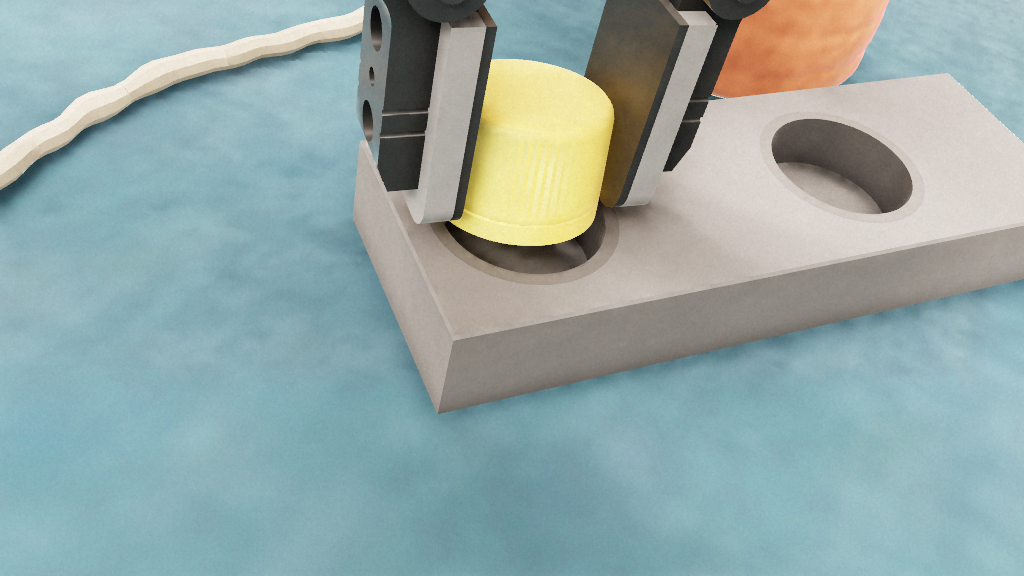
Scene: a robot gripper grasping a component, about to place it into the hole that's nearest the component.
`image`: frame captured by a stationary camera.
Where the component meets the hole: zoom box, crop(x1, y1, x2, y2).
crop(380, 30, 720, 370)
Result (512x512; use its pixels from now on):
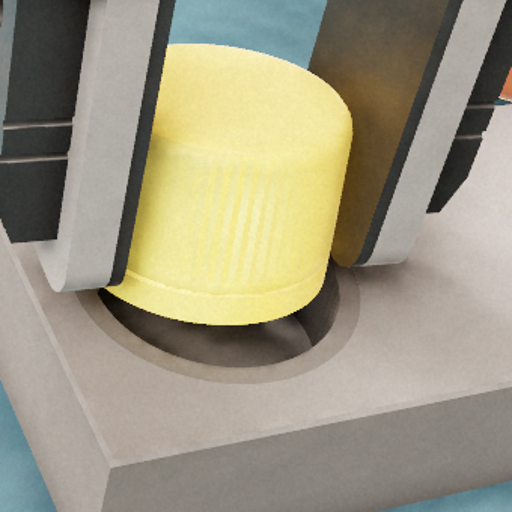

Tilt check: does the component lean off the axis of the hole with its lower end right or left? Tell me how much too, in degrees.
right, 4 degrees

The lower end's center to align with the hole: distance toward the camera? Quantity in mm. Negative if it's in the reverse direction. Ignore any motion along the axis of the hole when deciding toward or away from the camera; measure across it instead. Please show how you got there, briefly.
Lower end at (201, 253), hole at (216, 275)
Gap along the axis ≈ 3.5 mm
Pushed straight in, it lands at (196, 275)
Its miss has a component of 4.7 px toward the camera
Scale that way ≈ 5.57 px/mm
Offset = 4.7 / 5.57 = 0.8 mm
So: -0.8

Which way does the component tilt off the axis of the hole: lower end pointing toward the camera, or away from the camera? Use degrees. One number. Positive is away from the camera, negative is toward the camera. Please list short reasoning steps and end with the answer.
Lower end at (201, 253)
20 mm back along its center line: (226, 97)
If it were straight, that would be at (235, 114)
The difference has a component of 17.3 px away from the camera
At about 5.38 px/mm, that's 17.3 / 5.38 = 3.2 mm
Its top leans asin(3.2 / 20) = 9° that way, so its lower end points toward the camera
So: -9

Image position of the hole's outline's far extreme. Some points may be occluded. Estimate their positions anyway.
(234, 199)

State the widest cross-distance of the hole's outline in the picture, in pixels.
254 px

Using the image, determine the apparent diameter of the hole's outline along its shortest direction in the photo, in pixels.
167 px

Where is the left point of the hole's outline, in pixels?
(92, 244)

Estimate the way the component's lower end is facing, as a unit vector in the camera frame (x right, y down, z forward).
[-0.14, 0.80, 0.59]

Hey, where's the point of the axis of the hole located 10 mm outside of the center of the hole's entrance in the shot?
(232, 211)

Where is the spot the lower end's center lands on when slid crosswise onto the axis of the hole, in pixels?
(221, 253)
